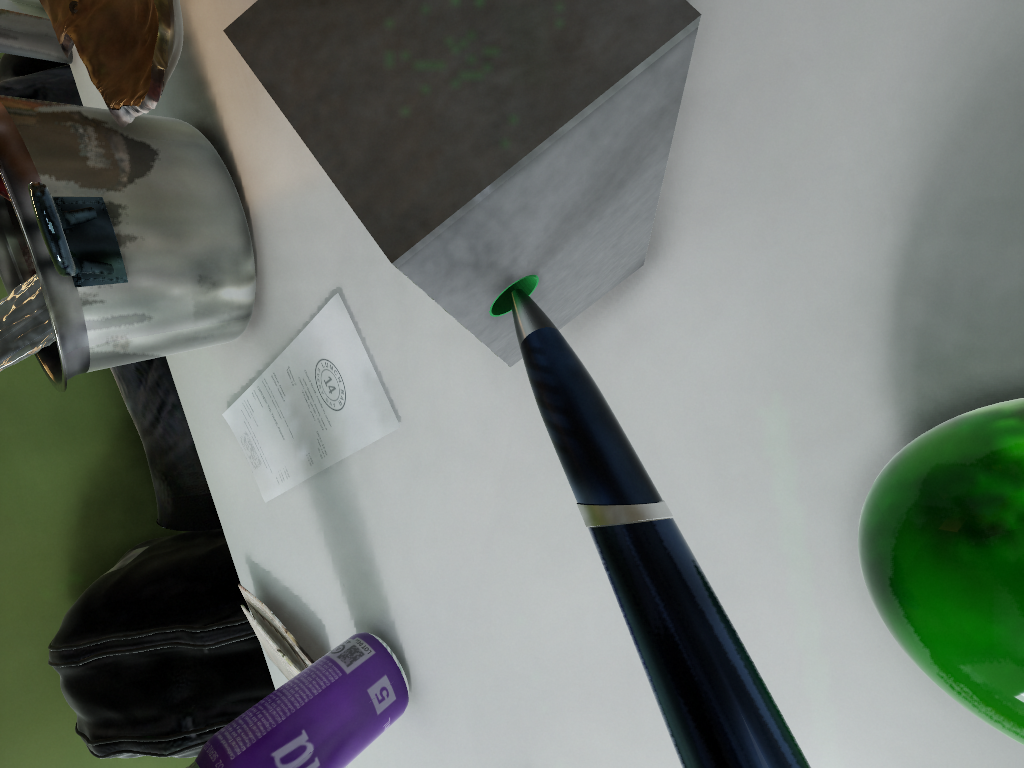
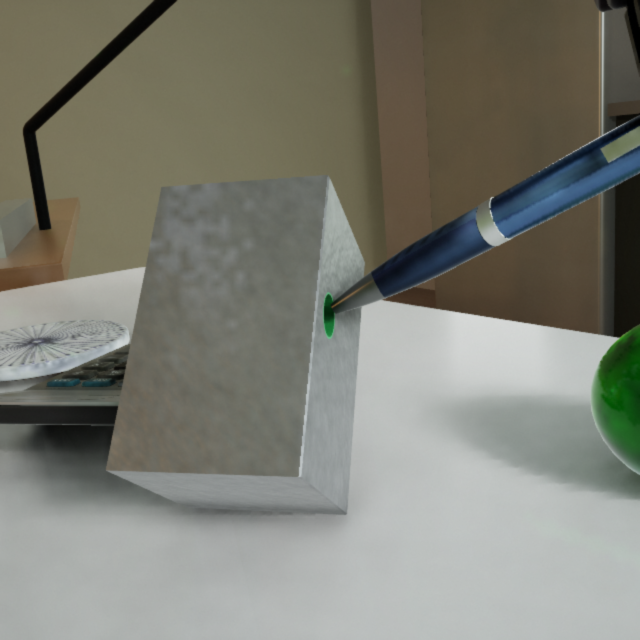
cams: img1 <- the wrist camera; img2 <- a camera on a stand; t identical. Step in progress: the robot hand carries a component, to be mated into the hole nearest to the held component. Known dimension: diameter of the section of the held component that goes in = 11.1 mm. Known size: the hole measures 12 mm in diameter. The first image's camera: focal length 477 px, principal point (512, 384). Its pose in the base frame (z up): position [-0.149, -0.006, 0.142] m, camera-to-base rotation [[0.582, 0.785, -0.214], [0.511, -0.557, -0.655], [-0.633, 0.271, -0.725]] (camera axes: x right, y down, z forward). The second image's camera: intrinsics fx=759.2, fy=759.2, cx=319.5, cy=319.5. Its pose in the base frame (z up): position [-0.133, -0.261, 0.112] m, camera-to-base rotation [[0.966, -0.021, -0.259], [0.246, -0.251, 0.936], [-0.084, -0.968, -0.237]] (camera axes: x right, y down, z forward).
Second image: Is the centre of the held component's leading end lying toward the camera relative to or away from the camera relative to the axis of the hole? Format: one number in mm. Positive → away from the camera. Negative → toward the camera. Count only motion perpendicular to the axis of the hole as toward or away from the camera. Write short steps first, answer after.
The second image: leading end at (333, 309), hole at (329, 315)
The first image: leading end at (517, 294), hole at (514, 296)
Let g be the gap along the axis, d the offset away from the second image's camera, and s the offset downward in the second image
s ≈ -1.8 mm
In the second image it looks 1.3 mm out along the axis: 0.97 g + 0.25 d = 1.3
In the first image it looks 0.7 mm across the axis (right is positive): 0.93 d + 0.37 s = 0.7
Solving: g = 1.0 mm, d = 1.5 mm
=> 1.5
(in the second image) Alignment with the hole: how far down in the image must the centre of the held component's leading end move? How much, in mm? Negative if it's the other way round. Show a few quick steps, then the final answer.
Leading end at (333, 309), hole at (329, 315)
Gap along the axis ≈ 0.9 mm
Pushed straight in, it lands at (330, 309)
Its miss has a component of 6.5 px up in the image
Scale that way ≈ 3.58 px/mm
Offset = 6.5 / 3.58 = 1.8 mm
=> 1.8
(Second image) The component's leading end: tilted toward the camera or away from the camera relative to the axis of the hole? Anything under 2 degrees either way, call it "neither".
neither
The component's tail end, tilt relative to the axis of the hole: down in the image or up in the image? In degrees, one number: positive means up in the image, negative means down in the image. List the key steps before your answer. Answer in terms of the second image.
Leading end at (333, 309)
50 mm back along its center line: (496, 221)
If it were straight, that would be at (518, 304)
The difference has a component of 84.0 px up in the image
At about 3.79 px/mm, that's 84.0 / 3.79 = 22.2 mm
Its tail end leans asin(22.2 / 50) = 26° that way, so its leading end points down in the image
=> 26
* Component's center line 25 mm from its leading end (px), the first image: (561, 384)
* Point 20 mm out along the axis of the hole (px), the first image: (570, 368)
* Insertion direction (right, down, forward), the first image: [-0.58, -0.78, 0.21]
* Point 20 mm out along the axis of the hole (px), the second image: (400, 314)
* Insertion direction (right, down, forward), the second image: [-0.97, 0.02, 0.26]
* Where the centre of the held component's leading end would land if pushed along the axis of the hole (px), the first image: (514, 291)
